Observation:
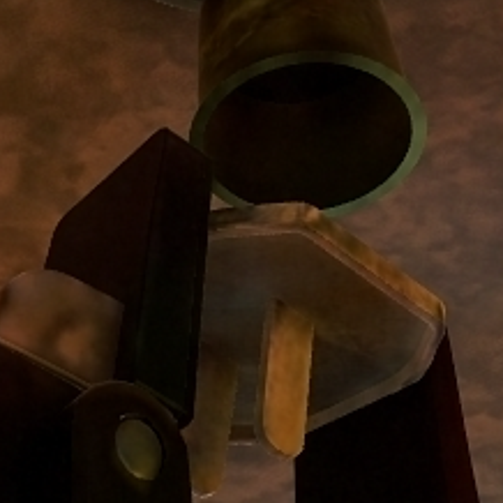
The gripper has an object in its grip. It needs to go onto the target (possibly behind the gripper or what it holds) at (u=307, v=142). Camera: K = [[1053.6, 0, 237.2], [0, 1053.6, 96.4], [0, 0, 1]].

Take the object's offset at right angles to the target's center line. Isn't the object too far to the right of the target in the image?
No
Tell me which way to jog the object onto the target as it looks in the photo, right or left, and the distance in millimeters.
Right, 8.8 millimeters
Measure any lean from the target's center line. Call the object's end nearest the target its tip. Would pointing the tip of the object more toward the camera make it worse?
No
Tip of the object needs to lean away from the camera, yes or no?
No
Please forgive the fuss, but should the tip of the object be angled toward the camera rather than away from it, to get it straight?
Yes
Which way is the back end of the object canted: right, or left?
It's canted left.
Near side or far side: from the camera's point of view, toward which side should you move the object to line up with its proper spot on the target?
Near side
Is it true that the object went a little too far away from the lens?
Yes
